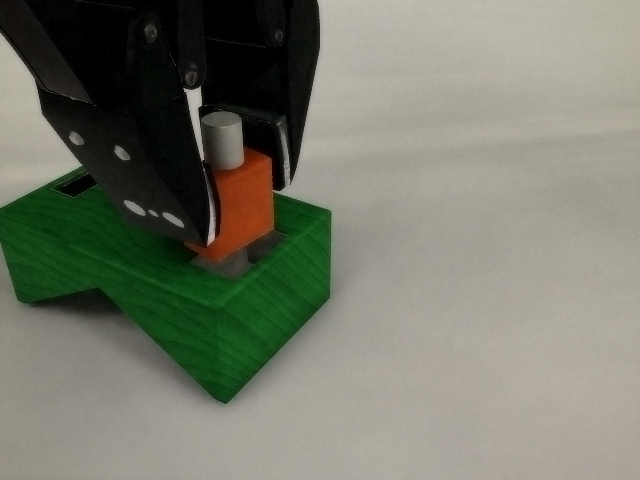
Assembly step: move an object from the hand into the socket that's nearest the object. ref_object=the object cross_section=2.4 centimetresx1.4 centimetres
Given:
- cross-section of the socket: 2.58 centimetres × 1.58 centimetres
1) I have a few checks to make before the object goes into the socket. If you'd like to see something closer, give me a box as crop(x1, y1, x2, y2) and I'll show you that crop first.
crop(70, 50, 390, 370)
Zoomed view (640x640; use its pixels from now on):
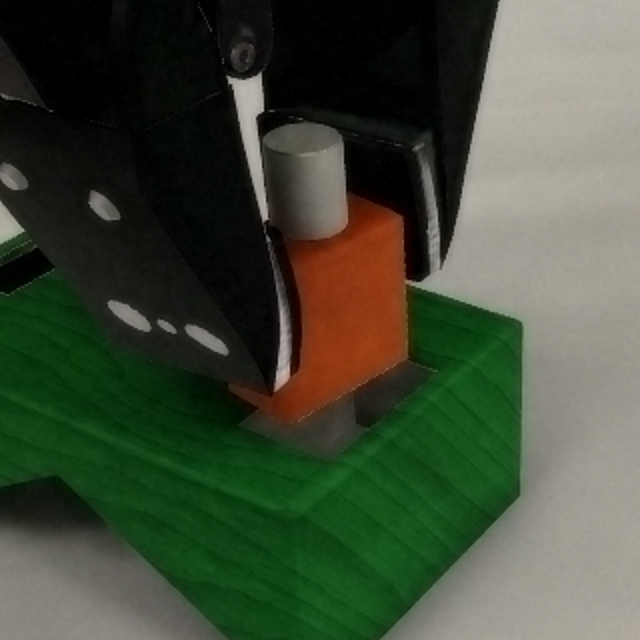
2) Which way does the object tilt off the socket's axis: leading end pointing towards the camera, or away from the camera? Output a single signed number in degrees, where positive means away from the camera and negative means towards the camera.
-0.4
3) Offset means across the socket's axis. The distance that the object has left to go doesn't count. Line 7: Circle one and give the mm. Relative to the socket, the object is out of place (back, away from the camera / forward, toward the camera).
Forward, toward the camera, 3 mm
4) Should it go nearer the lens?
No
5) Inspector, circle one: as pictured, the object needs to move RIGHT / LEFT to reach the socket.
Right
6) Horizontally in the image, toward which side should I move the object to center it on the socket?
The right.
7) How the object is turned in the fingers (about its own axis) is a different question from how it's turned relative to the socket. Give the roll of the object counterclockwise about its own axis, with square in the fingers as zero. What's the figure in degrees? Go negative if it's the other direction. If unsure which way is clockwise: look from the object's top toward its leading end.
-9.8
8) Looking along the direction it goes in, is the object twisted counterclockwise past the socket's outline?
No.
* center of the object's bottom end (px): (321, 379)
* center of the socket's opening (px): (340, 392)
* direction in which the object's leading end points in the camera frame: [0.00, 0.84, 0.55]
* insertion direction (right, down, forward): [-0.01, 0.83, 0.55]
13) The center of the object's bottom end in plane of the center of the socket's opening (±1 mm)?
no
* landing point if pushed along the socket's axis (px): (323, 404)
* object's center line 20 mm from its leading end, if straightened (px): (311, 252)
